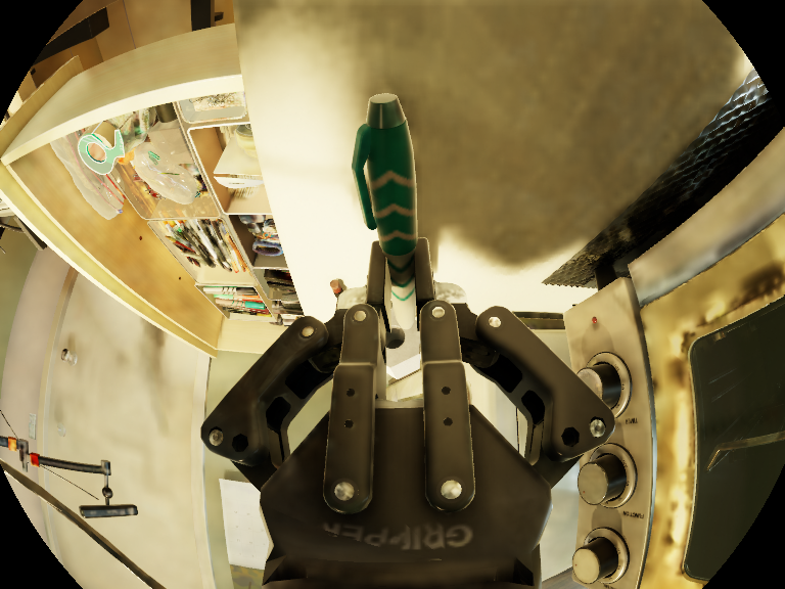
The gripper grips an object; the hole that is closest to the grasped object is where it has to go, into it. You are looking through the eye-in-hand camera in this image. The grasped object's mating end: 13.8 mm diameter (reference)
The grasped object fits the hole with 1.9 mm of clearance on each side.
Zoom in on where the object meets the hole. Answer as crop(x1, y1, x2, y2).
crop(350, 260, 460, 370)
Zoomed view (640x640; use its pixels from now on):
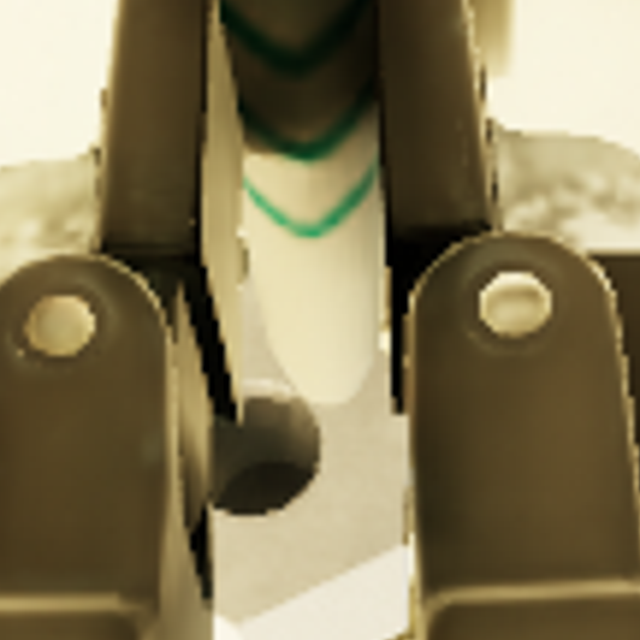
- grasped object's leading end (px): [328, 371]
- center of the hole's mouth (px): [250, 447]
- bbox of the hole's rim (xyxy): [178, 378, 321, 516]
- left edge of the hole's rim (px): [179, 463]
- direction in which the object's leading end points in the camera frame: [0.08, 0.49, 0.87]

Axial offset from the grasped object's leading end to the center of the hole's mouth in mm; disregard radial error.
Can't tell exactly at this size: roughly 10 to 32 mm. A closer look would settle it.
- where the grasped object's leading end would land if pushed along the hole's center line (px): [335, 415]

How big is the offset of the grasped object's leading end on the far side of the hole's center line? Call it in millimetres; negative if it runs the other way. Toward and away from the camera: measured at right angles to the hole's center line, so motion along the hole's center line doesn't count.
1

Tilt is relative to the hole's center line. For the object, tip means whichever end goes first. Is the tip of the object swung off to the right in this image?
No.

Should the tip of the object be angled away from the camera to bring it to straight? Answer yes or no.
yes

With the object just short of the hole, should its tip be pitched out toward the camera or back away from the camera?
Back away from the camera
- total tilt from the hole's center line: 6.0°
